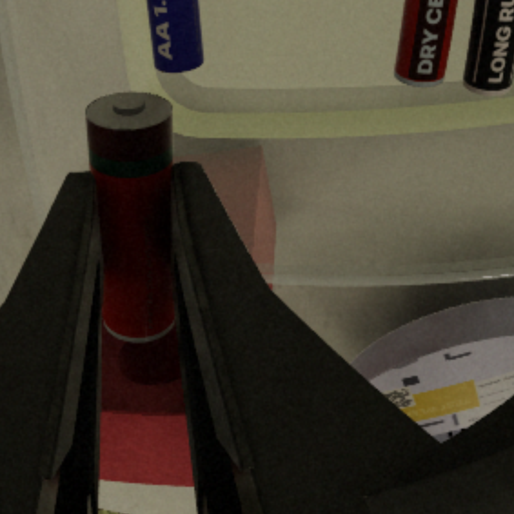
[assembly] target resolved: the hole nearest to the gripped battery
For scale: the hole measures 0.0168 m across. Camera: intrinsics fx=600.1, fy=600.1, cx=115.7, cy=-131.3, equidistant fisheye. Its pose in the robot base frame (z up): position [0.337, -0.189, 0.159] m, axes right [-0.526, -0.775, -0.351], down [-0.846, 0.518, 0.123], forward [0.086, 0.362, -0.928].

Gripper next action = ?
Tilt the gripped battery's tail end 10.5 deg left and 3.2 deg farther from the camera, pivoting on its leading end. Shift the gripped battery 1.1 mm right and 3.1 mm closer to the camera. Then guide it straight in.

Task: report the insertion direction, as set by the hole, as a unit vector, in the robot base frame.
[-0.94, 0.33, 0.00]

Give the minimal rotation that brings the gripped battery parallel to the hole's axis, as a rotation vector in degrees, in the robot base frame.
[-1, -3, 11]

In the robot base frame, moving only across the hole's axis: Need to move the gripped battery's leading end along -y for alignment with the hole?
Yes

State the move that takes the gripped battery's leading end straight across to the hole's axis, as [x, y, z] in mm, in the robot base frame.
[-0.9, -2.4, 2.0]

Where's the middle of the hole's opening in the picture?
[158, 354]

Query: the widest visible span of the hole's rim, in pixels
85

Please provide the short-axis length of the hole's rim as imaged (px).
57

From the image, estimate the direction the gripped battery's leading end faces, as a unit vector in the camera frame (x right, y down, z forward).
[0.05, 1.00, 0.06]

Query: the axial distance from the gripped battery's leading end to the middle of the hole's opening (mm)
9.2

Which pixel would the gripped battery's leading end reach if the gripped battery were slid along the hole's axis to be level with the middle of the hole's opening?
[149, 346]

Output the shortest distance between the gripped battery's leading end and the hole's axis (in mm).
3.3
